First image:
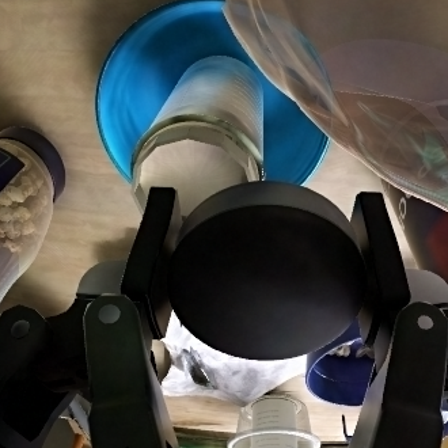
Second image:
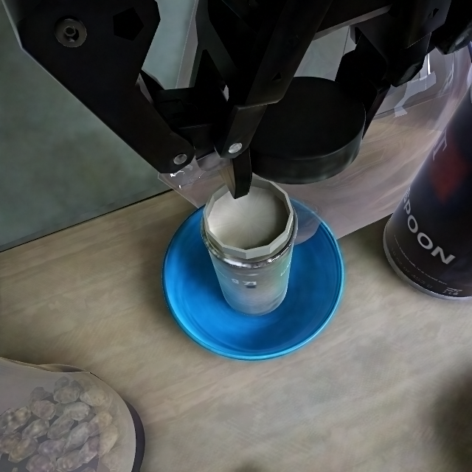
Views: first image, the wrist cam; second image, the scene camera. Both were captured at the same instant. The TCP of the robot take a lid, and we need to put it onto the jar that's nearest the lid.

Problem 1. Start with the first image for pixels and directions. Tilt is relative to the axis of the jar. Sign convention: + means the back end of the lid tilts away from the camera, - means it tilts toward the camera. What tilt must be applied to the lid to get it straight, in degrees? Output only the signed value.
+7

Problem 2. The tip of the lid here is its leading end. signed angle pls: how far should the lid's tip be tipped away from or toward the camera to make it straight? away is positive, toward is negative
-7°

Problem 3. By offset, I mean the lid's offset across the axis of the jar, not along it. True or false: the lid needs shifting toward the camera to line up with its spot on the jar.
False

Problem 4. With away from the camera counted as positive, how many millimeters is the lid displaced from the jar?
-4 mm

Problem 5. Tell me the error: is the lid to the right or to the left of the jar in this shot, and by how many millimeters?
To the right, 25 millimeters
